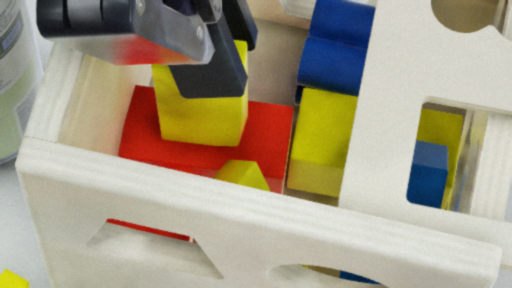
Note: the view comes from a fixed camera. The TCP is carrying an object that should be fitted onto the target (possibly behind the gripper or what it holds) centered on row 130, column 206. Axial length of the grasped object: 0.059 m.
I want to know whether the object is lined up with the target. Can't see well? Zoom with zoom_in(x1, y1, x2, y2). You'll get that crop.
zoom_in(70, 0, 350, 280)
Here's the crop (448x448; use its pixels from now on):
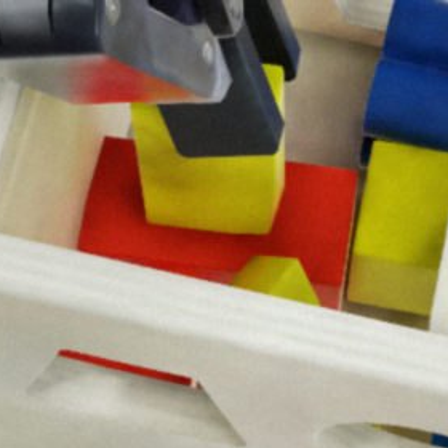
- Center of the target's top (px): (218, 208)
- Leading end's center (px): (215, 203)
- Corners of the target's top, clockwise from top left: (97, 132), (359, 168), (342, 286), (75, 249)
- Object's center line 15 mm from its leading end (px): (214, 176)
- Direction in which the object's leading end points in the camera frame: [-0.01, 0.38, 0.92]
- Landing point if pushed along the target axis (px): (215, 208)
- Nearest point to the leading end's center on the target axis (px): (218, 203)
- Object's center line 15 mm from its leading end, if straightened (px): (215, 175)
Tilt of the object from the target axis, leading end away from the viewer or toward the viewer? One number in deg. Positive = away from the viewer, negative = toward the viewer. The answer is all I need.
1
